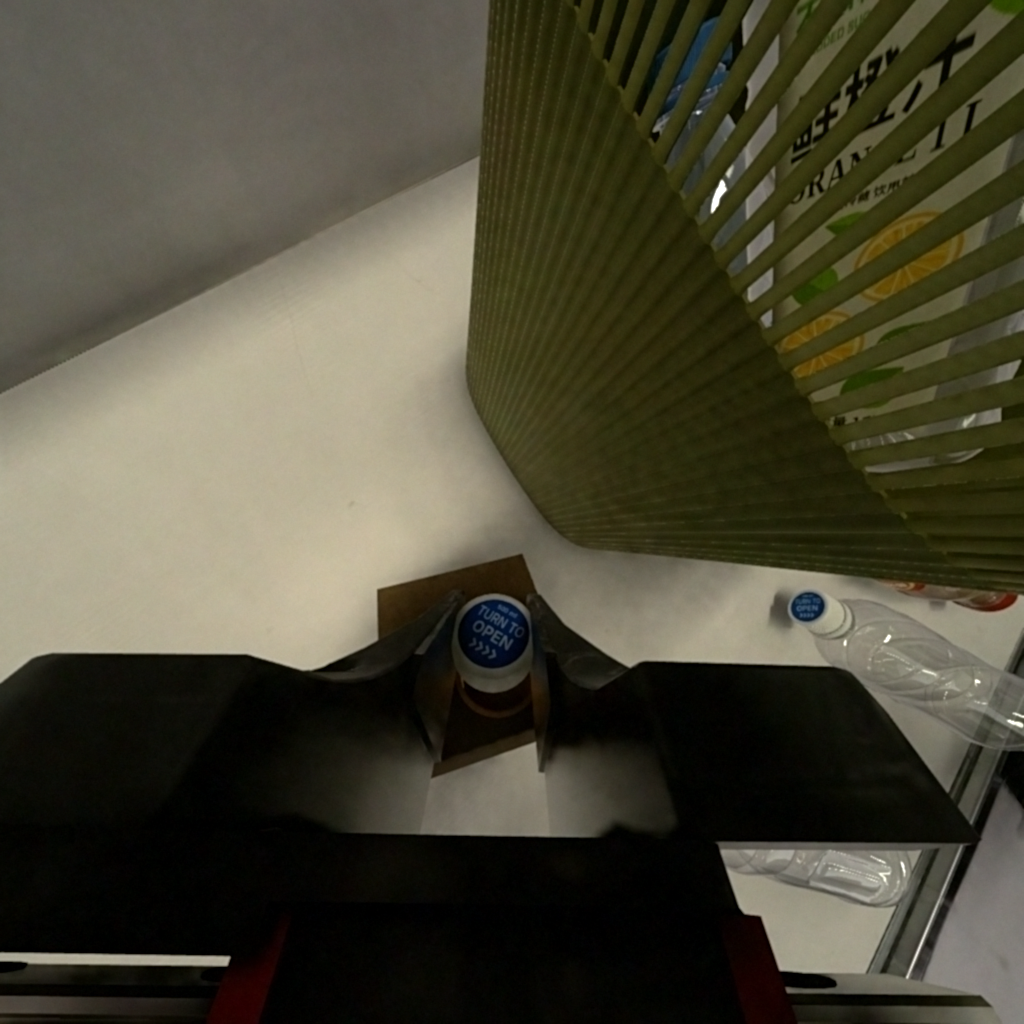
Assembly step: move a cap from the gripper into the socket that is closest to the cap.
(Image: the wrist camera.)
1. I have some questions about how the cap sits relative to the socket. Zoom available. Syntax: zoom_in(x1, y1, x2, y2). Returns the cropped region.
zoom_in(390, 570, 560, 740)
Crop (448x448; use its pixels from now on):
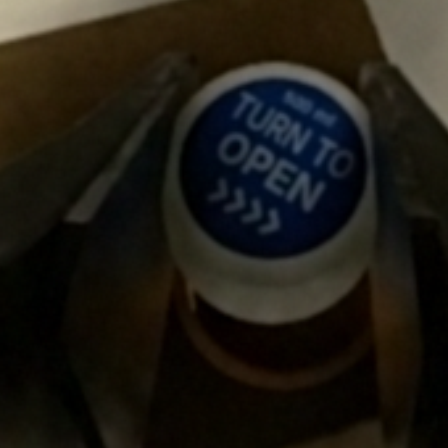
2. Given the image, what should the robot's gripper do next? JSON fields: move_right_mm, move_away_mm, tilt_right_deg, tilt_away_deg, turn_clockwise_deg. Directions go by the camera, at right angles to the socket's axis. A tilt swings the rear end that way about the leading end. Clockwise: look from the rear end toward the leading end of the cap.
{"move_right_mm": 0.7, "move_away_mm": 0.3, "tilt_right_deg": -3, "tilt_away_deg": 1, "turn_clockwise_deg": 0}
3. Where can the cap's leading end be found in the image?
[274, 207]
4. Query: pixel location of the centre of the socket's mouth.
[286, 259]
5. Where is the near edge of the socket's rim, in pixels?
[301, 369]
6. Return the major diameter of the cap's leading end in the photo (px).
218
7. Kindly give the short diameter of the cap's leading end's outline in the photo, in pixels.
212
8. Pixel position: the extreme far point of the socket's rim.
[273, 164]
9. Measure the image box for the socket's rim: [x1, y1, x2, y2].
[186, 162, 386, 371]
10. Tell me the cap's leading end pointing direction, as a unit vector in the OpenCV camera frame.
[-0.03, 0.69, 0.72]
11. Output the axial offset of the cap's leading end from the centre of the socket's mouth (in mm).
22.2
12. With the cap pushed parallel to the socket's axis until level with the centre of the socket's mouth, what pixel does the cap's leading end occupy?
[282, 262]
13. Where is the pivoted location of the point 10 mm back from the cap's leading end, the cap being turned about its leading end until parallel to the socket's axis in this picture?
[270, 177]
